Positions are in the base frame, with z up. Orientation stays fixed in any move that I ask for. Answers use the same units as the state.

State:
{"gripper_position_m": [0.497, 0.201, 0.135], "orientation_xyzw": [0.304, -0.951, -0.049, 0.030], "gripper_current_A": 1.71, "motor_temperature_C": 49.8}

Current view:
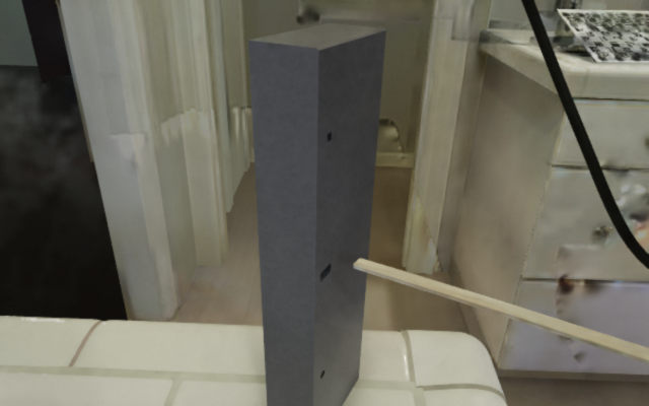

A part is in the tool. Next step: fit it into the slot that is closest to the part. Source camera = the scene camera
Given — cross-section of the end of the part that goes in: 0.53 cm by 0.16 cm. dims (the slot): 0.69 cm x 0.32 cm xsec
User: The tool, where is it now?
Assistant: [0.497, 0.201, 0.135]
